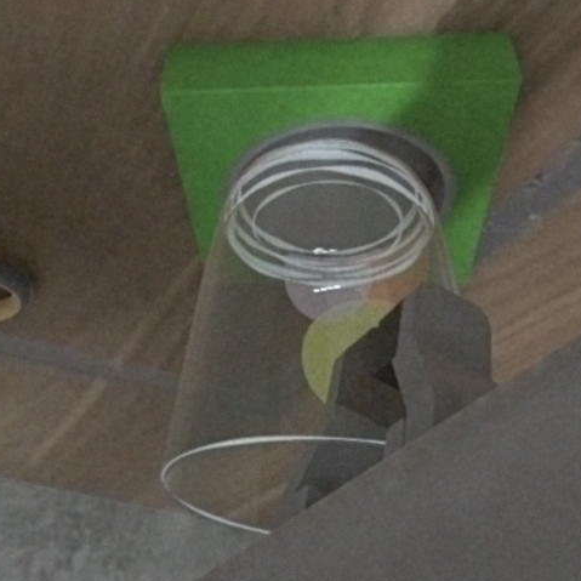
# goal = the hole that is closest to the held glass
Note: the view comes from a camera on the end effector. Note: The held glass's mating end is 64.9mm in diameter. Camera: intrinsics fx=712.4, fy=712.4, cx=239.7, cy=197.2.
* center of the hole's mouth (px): (338, 200)
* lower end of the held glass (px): (327, 197)
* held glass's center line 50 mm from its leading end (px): (327, 344)
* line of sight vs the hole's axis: 51°
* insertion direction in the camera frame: [0.06, -0.78, 0.63]
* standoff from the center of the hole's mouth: 1.7 mm
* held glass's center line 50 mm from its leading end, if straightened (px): (330, 343)
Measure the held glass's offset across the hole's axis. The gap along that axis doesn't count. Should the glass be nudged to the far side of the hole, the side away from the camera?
Yes
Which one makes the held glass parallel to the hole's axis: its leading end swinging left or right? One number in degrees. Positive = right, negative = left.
-1
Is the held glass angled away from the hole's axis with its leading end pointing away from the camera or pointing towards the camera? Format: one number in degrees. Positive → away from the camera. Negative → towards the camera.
0
